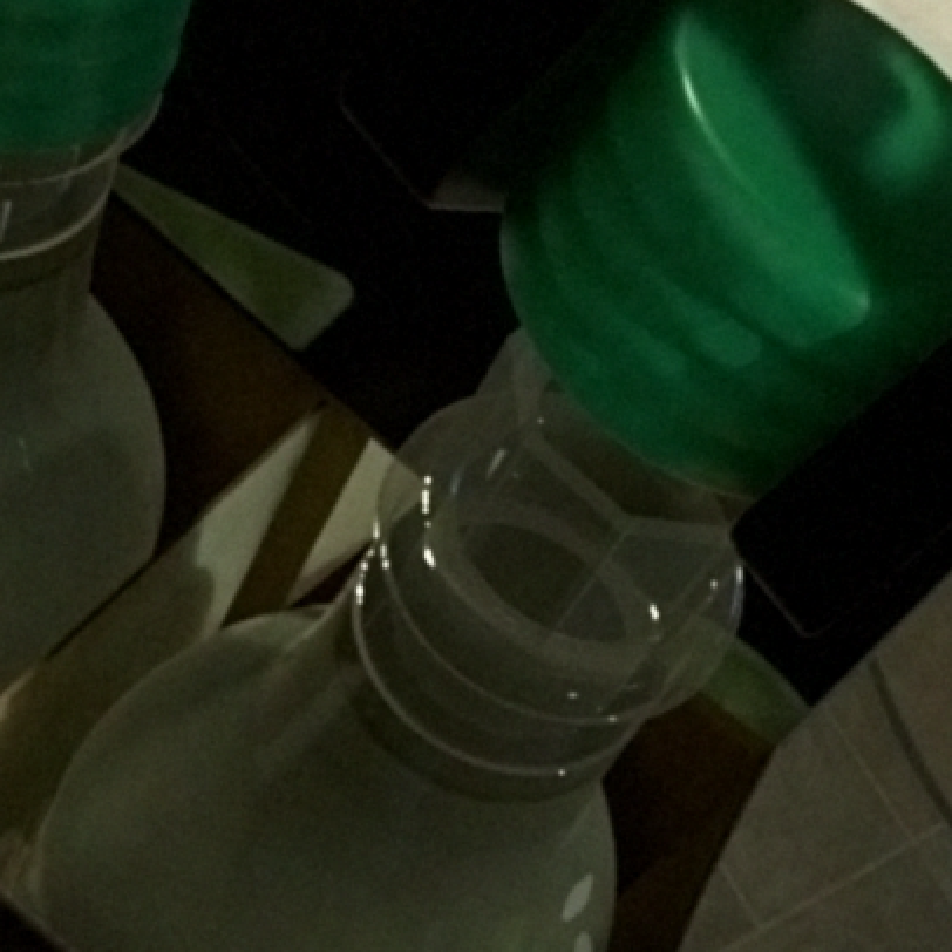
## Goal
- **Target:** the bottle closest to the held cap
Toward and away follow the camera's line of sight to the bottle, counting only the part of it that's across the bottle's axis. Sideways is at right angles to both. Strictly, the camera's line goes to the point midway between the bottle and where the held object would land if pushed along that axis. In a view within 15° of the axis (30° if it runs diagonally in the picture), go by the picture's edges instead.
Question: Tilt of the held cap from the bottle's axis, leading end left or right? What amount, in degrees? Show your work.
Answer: Leading end at (693, 318)
10 mm back along its center line: (790, 213)
If it were straight, that would be at (770, 204)
The difference has a component of 21.4 px right
At about 18.32 px/mm, that's 21.4 / 18.32 = 1.2 mm
Its top leans asin(1.2 / 10) = 7° that way, so its leading end points left
Final answer: Left, 7°
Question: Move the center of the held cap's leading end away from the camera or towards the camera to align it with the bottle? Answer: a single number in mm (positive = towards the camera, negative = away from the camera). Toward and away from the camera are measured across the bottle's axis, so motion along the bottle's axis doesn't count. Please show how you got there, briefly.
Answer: Leading end at (693, 318), bottle at (662, 411)
Gap along the axis ≈ 8.3 mm
Pushed straight on, it lands at (637, 403)
Its miss has a component of 7.0 px towards the camera
Scale that way ≈ 11.38 px/mm
Offset = 7.0 / 11.38 = 0.6 mm
Final answer: -0.6
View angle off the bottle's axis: 46°
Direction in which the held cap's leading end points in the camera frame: [-0.58, 0.56, 0.60]
